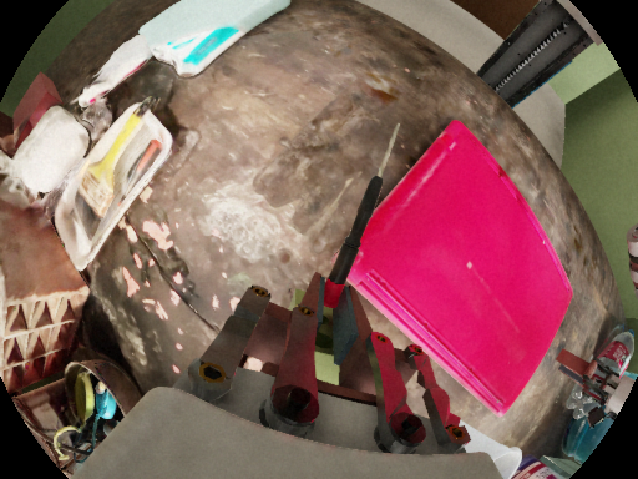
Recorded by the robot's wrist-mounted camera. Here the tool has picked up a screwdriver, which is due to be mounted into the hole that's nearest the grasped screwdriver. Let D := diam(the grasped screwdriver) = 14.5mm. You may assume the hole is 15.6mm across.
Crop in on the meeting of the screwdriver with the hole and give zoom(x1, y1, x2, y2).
zoom(260, 200, 400, 340)
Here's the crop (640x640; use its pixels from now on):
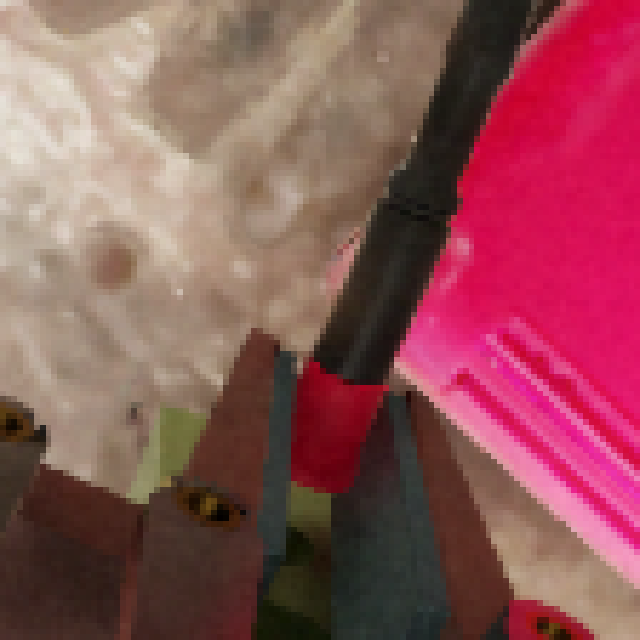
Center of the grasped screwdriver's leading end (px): x=304, y=468
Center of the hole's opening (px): x=263, y=536
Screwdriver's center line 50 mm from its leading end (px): x=446, y=137
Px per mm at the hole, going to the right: 7.1
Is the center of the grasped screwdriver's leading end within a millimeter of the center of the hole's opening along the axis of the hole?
No
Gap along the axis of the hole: 10.8 mm
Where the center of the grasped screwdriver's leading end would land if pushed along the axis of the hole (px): x=277, y=532
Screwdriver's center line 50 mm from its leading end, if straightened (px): x=439, y=134
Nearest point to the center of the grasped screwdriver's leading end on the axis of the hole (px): x=290, y=471
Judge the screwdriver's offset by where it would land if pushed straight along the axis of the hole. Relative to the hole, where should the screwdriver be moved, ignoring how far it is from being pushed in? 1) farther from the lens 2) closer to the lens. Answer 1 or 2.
2
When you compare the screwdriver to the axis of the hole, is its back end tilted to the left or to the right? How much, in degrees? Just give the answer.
Right, 1.2 degrees
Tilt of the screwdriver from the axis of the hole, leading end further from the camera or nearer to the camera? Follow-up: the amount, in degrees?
Nearer, 0.7 degrees
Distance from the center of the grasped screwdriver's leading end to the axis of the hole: 3.4 mm
